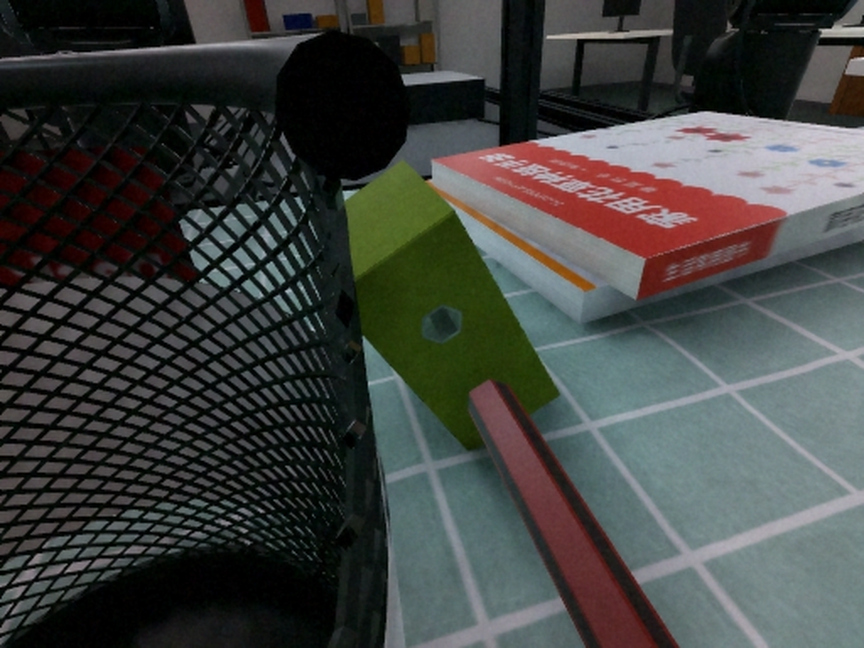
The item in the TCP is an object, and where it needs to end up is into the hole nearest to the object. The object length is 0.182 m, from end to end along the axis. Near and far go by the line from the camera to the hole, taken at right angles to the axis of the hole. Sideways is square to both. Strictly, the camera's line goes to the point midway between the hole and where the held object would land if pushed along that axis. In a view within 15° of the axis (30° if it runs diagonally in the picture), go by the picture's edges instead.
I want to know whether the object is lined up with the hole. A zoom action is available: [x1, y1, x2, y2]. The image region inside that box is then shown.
[310, 210, 610, 510]
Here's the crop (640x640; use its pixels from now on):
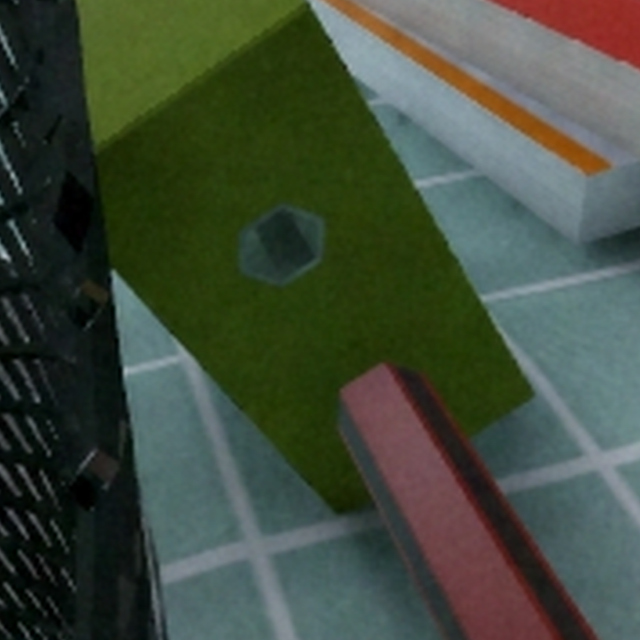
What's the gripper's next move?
Shift the object 0.7 mm left and 1.4 mm away from the camera. Then guide it straight in.
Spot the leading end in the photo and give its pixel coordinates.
(380, 401)
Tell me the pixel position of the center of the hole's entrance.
(282, 245)
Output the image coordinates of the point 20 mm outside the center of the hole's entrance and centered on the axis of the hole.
(351, 367)
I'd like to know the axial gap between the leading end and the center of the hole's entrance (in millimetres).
26.3 mm
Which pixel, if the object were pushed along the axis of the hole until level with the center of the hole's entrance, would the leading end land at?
(282, 232)
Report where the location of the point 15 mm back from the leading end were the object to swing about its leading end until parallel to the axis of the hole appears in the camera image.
(466, 548)
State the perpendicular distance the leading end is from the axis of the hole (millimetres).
1.6 mm
